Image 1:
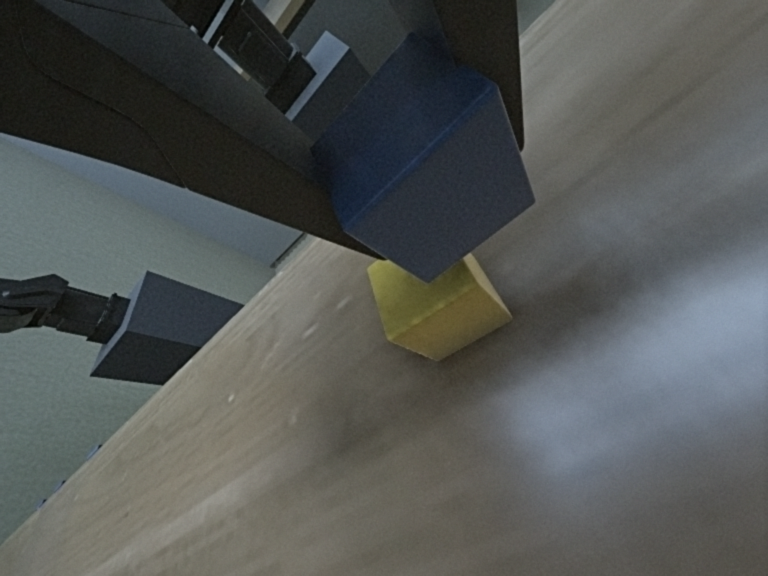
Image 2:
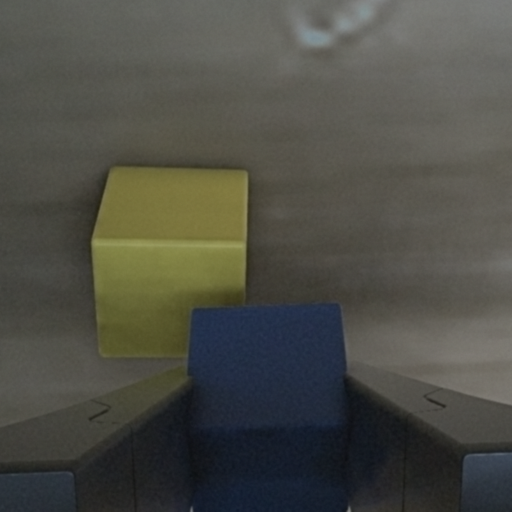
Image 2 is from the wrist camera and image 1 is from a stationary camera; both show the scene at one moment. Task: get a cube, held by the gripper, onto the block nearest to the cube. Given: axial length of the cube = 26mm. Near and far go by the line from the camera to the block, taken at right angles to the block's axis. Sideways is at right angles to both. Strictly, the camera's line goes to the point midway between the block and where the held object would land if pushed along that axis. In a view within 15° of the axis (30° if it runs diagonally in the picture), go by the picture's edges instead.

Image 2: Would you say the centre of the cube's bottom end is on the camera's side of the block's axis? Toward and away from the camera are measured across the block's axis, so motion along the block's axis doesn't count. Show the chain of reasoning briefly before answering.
Image 2: leading end at (268, 351), block at (170, 303)
Image 1: leading end at (449, 210), block at (411, 274)
Let g be the gap along the axis, d the offset away from image 2's camera, and s the offset to the right in image 2
s ≈ 18.0 mm
In image 2 it looks 6.7 mm out along the axis: 0.62 g + 0.78 d - 0.06 s = 6.7
In image 1 it looks 1.8 mm out along the axis: 0.69 g - 0.66 d - 0.31 s = 1.8
Solving: g = 11.5 mm, d = 0.8 mm
=> No

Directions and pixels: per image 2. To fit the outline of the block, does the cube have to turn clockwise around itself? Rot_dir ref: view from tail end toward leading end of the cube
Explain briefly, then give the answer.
Across its leading end, its midline runs from (195, 354) to (339, 348)
Matched to the block, that would run from (195, 351) to (339, 351)
So it's rolled about 3° counterclockwise
=> Yes

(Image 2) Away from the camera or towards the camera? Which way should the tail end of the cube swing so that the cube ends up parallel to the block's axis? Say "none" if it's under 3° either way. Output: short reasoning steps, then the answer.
If it were straight, the cube would be seen about 41° from end-on
It's seen about 48° from end-on
Its tail end leans 48 - 41 = 7° away from the camera, so its leading end points towards the camera
=> Towards

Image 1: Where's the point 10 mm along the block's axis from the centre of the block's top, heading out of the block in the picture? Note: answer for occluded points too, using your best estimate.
(389, 257)

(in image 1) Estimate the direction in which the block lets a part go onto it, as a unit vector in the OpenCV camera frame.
[0.62, 0.38, 0.69]

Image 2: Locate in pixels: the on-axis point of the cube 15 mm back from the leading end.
(269, 419)

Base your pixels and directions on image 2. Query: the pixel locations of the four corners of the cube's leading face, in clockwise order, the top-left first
(190, 305), (341, 300), (338, 392), (200, 399)

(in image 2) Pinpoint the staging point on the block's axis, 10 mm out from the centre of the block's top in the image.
(165, 338)

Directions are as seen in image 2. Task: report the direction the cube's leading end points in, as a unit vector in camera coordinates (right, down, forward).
[-0.10, -0.62, 0.78]

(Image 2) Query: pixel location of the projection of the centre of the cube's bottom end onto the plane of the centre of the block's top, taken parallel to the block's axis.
(267, 310)

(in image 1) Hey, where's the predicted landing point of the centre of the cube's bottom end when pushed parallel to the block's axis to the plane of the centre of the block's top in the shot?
(471, 236)

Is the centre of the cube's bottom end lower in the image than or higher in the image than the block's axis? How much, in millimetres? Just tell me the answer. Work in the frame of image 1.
17.1 mm higher

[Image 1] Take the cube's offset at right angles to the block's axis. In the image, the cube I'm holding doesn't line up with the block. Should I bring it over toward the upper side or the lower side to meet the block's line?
lower

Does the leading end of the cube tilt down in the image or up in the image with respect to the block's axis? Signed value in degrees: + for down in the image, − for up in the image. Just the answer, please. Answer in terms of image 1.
-1
